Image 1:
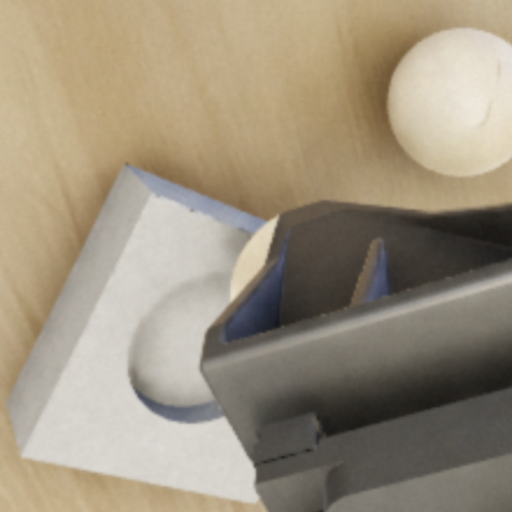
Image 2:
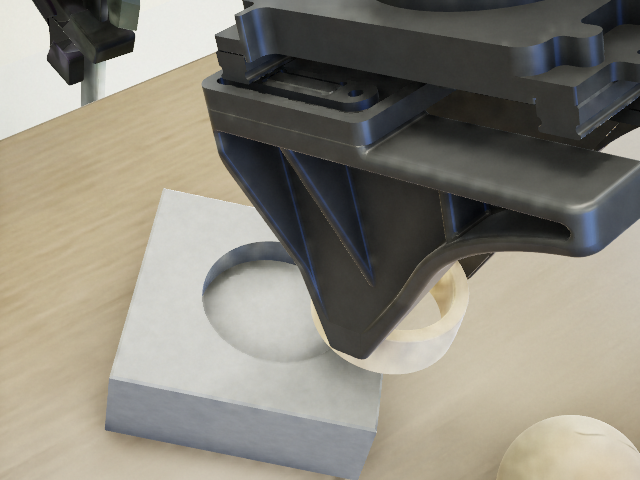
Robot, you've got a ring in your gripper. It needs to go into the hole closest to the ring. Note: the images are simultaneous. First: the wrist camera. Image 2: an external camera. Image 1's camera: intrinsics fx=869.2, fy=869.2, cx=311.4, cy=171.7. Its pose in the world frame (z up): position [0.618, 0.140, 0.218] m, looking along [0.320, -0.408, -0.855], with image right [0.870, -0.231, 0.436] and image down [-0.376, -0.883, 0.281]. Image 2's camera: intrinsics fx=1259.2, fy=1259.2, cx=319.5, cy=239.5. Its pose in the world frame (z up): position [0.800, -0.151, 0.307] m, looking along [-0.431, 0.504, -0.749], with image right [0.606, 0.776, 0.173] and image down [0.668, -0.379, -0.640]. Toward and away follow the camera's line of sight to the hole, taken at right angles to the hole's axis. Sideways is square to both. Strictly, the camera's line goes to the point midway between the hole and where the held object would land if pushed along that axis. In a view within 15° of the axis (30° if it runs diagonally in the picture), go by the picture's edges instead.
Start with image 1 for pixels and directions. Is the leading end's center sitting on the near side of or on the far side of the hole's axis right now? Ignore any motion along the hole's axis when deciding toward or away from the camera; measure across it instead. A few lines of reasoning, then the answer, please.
Image 1: leading end at (306, 281), hole at (209, 349)
Image 2: leading end at (383, 313), hole at (277, 299)
Let g be the gap along the axis, d the offset away from image 1's camera, and s the offset to the right in image 1
s ≈ 29.3 mm
In image 1 it looks 1.3 mm out along the axis: 0.56 g + 0.82 d - 0.09 s = 1.3
In image 2 it looks 3.2 mm out along the axis: 0.62 g - 0.73 d - 0.29 s = 3.2
Solving: g = 13.6 mm, d = -4.5 mm
=> near side

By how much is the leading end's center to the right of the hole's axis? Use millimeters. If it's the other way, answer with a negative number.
29.3

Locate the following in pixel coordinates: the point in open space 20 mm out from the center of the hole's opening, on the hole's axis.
(237, 387)

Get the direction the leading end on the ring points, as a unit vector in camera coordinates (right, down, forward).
[-0.43, -0.27, 0.86]

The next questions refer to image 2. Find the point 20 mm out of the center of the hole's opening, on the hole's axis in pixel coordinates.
(288, 255)

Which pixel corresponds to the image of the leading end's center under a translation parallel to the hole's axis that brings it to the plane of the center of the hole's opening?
(372, 342)

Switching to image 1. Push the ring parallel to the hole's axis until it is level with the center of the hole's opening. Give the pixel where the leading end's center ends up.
(283, 261)

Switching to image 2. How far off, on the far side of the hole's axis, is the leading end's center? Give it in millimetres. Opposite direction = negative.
-4.9
